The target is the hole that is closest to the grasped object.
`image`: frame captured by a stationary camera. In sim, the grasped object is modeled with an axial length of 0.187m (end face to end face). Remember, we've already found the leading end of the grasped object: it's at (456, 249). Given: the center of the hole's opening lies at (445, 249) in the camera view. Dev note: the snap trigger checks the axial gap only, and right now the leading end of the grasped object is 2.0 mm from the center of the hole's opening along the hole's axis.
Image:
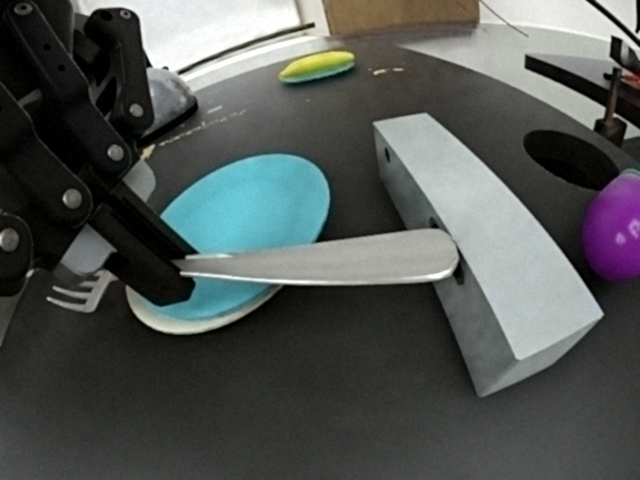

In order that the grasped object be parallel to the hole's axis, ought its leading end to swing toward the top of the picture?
yes

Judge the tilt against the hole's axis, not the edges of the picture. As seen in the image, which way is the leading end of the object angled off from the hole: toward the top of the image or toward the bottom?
bottom

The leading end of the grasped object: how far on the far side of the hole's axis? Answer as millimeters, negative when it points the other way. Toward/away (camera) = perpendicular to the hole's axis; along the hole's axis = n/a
-12.8

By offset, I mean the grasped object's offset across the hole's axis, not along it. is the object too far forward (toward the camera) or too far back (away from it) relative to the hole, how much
too far forward, 12.8 mm

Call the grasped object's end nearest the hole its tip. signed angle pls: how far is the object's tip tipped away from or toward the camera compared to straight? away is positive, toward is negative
-10°

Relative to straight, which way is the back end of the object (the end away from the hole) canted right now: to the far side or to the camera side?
Far side

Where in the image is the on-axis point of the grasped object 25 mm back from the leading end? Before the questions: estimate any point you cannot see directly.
(352, 260)

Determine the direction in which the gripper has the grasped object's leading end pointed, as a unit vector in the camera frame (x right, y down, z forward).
[0.96, -0.11, -0.26]

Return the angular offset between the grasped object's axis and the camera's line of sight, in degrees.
78°

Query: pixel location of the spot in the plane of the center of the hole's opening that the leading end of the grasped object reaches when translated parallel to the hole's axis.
(463, 247)

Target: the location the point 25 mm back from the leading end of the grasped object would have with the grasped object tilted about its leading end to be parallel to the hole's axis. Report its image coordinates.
(354, 276)
